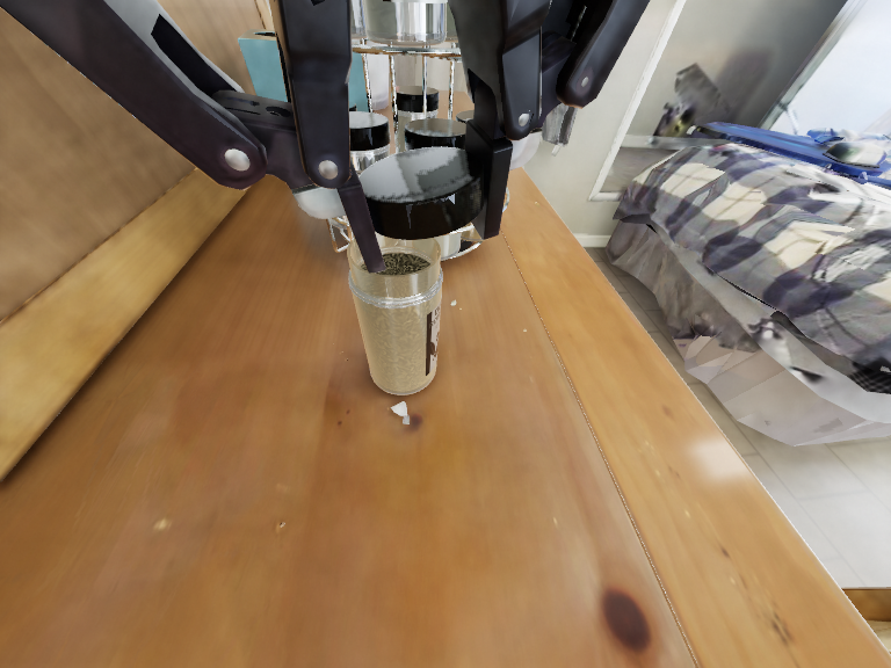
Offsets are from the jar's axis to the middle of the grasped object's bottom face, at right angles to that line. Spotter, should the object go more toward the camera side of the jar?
No

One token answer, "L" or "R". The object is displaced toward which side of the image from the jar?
R

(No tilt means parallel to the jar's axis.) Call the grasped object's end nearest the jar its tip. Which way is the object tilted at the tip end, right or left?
Right
